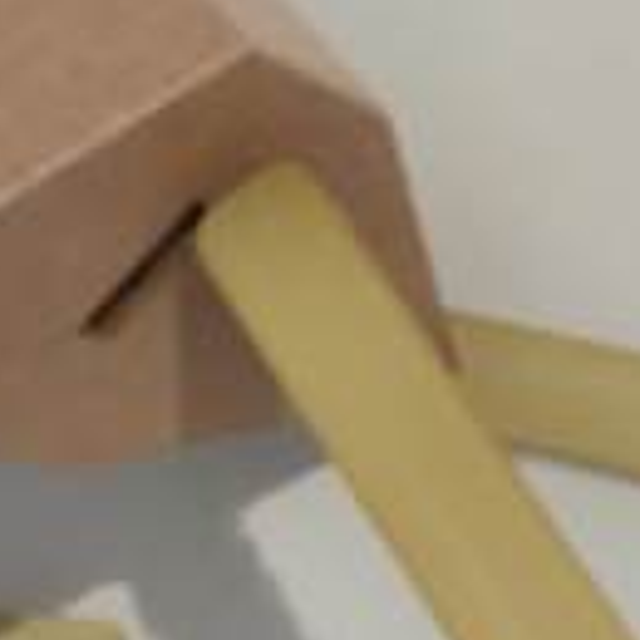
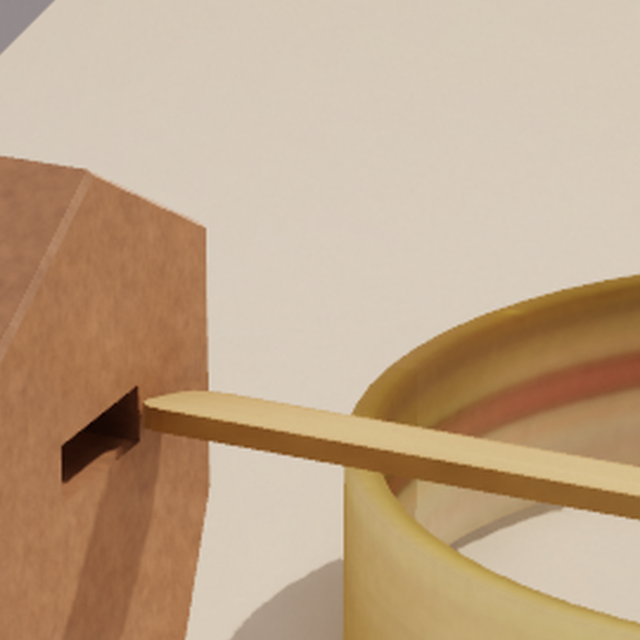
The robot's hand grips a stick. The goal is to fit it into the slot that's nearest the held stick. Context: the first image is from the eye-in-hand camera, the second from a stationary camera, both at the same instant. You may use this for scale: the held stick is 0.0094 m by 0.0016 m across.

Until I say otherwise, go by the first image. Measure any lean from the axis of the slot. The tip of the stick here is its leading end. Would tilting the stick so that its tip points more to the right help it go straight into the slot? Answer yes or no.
no
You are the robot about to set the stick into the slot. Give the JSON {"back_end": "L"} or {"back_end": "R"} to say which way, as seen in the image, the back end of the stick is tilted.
{"back_end": "L"}
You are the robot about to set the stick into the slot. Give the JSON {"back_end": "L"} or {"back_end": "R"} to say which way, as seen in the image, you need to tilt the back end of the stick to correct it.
{"back_end": "R"}
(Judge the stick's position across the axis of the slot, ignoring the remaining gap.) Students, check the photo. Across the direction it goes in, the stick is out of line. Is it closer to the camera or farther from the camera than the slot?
Closer
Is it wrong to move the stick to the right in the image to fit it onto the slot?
Yes
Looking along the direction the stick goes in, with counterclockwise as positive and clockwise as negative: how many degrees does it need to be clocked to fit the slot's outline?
13°
